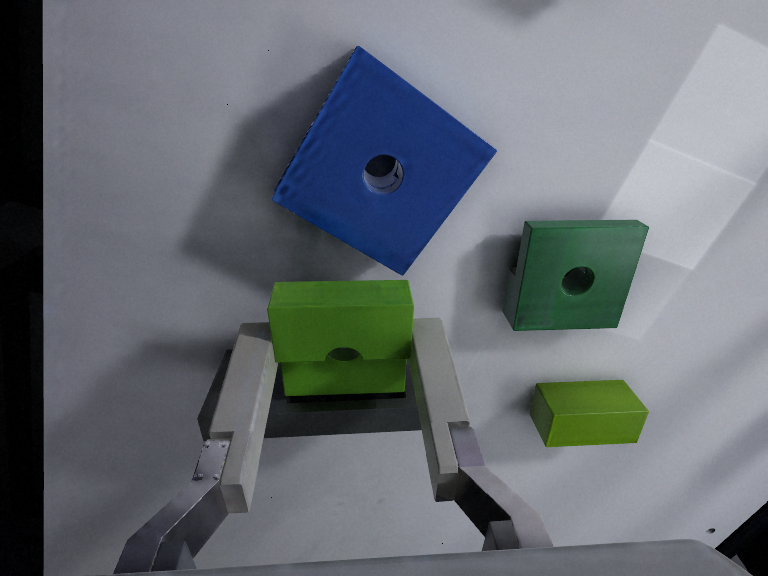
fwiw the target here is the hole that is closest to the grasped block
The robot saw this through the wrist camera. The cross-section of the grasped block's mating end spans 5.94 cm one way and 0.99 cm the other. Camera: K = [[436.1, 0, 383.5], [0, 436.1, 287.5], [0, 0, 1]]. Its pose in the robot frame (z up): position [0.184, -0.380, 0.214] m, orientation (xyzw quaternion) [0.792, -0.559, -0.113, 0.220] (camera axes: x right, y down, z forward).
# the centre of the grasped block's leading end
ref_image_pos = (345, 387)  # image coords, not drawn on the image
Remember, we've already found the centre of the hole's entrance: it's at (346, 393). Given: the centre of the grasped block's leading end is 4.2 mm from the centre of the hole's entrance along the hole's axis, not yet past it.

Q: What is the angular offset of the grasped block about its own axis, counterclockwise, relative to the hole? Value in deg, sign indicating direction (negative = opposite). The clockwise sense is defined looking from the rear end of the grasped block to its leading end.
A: 0
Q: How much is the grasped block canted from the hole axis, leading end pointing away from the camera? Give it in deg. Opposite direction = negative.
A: +4
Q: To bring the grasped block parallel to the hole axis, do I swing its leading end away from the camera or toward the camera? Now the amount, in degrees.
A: toward, 4°
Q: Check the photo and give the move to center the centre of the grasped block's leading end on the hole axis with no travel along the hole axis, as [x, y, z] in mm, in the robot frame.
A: [0.2, -0.4, 0.1]
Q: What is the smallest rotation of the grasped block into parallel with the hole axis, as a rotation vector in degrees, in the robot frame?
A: [-1, 4, 1]
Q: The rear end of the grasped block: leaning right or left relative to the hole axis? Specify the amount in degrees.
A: right, 1°
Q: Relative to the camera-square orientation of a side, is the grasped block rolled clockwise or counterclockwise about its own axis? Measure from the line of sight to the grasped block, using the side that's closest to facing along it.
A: clockwise
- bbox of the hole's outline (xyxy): [285, 384, 406, 403]
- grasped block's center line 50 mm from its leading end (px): (342, 305)
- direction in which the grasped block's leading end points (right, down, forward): [-0.02, 0.85, 0.53]
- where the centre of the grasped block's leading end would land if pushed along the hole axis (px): (345, 393)
